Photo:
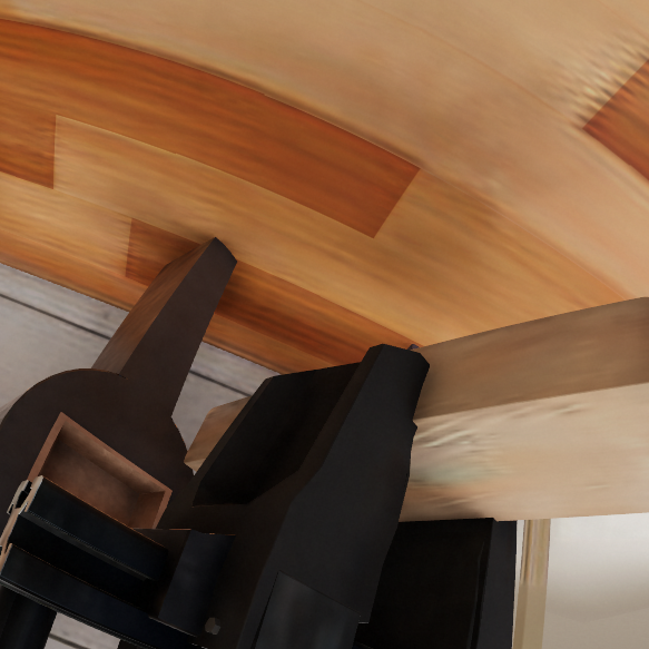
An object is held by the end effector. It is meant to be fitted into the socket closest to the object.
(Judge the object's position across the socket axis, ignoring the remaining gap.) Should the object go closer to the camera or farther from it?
Closer
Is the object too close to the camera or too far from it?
Too far
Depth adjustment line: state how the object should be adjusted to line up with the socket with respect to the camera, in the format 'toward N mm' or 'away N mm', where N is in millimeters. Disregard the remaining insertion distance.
toward 23 mm
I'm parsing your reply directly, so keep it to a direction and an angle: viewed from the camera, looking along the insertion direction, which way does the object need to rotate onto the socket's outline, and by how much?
counterclockwise 2°
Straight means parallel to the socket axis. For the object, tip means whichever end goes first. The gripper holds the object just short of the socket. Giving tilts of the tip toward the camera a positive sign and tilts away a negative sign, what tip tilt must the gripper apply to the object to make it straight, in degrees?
+7°
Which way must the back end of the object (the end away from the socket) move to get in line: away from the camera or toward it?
Away from the camera
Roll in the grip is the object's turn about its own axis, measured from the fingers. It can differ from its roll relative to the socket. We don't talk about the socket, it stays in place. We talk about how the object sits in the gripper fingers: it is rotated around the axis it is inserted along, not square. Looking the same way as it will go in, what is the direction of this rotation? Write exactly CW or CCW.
CW
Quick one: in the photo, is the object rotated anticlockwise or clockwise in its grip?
It's rotated clockwise in its grip.
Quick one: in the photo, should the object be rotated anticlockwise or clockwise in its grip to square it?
It should be rotated anticlockwise in its grip.
